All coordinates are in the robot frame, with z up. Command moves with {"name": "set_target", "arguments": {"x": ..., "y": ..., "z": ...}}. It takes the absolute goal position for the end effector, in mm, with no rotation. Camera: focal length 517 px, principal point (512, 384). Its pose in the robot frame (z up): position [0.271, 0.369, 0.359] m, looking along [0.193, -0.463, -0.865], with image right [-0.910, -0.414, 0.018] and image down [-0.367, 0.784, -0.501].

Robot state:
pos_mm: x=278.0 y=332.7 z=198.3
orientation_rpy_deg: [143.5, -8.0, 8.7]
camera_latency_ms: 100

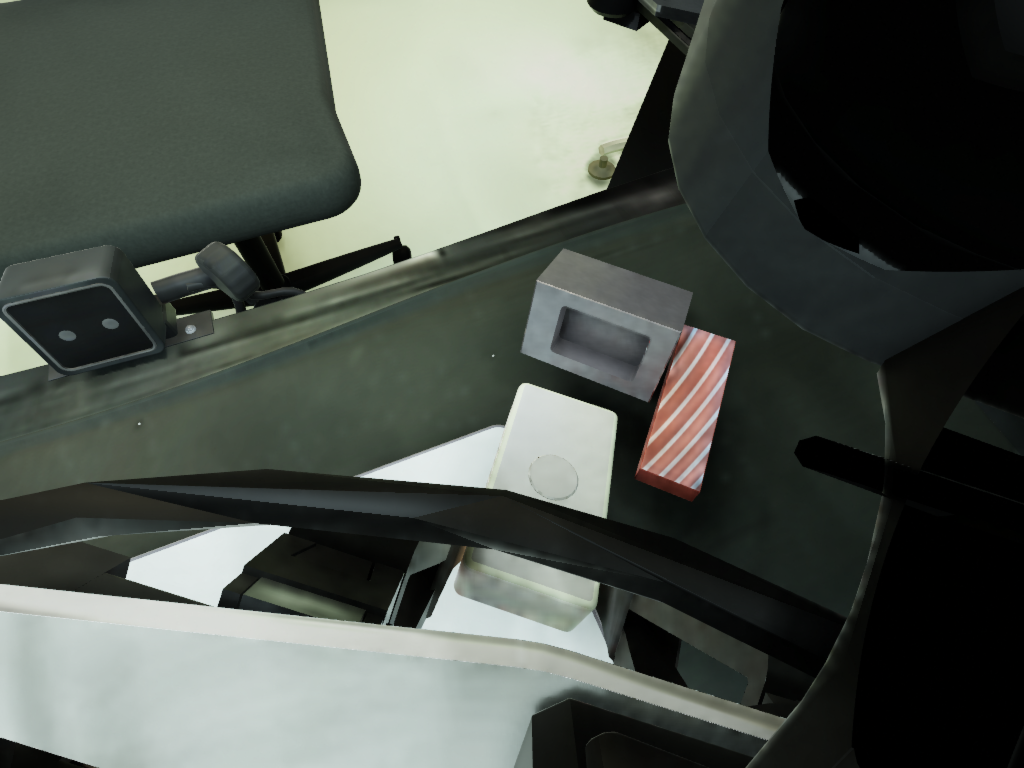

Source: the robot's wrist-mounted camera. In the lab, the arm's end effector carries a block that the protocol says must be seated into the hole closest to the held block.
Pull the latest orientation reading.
[143.5, -8.0, 8.7]
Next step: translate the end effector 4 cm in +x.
{"name": "set_target", "arguments": {"x": 318.0, "y": 332.7, "z": 198.3}}
